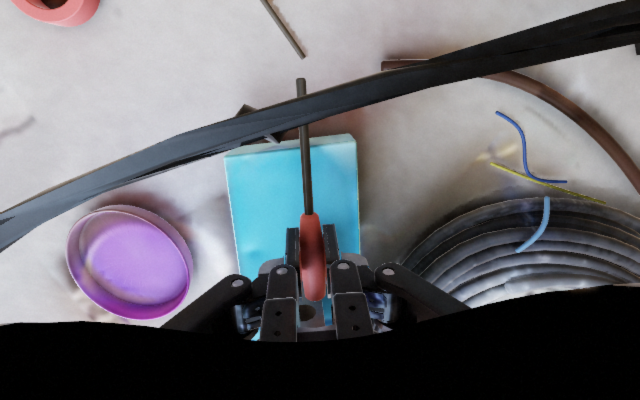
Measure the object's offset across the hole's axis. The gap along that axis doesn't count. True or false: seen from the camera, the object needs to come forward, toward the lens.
True

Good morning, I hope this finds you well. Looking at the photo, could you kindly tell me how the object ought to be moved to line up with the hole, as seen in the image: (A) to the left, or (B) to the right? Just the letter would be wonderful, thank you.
A

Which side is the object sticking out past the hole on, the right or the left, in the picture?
right
